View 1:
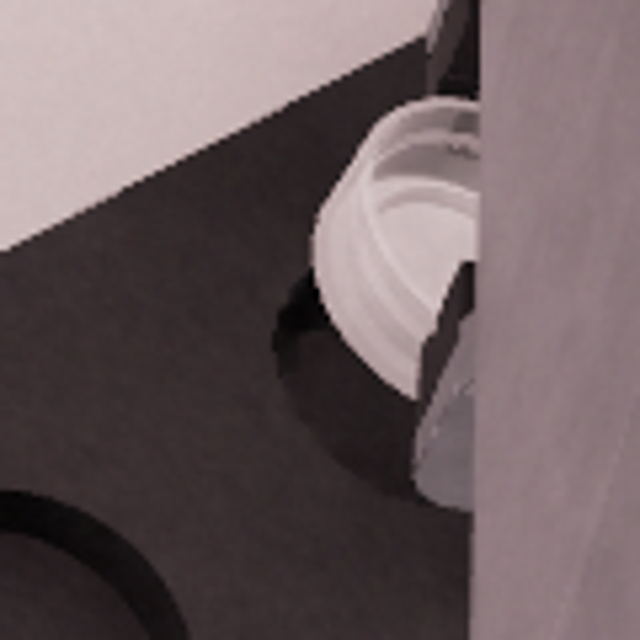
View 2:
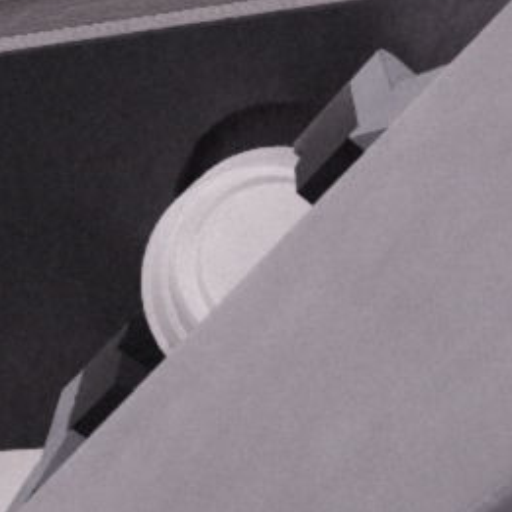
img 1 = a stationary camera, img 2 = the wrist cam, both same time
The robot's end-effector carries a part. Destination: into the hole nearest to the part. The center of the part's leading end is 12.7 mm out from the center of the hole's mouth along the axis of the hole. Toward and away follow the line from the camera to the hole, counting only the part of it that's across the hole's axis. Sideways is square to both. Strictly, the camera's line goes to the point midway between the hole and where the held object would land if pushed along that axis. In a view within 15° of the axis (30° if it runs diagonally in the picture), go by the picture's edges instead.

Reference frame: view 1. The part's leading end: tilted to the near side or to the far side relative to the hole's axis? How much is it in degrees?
0°
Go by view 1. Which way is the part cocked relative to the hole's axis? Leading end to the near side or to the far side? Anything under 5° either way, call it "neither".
neither
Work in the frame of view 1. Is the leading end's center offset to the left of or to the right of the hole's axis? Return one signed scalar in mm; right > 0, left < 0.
-3
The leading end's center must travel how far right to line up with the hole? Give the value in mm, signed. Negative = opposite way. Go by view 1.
3
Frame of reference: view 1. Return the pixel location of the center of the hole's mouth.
(411, 379)
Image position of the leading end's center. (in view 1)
(446, 297)
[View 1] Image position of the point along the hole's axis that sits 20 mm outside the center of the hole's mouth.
(505, 266)
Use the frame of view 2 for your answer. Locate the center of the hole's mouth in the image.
(286, 215)
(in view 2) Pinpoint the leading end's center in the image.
(285, 262)
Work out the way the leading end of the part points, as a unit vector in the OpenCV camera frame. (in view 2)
[0.16, -0.34, 0.93]
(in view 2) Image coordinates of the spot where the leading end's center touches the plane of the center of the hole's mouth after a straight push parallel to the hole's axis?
(297, 231)
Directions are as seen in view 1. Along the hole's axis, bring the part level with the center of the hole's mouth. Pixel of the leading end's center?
(389, 368)
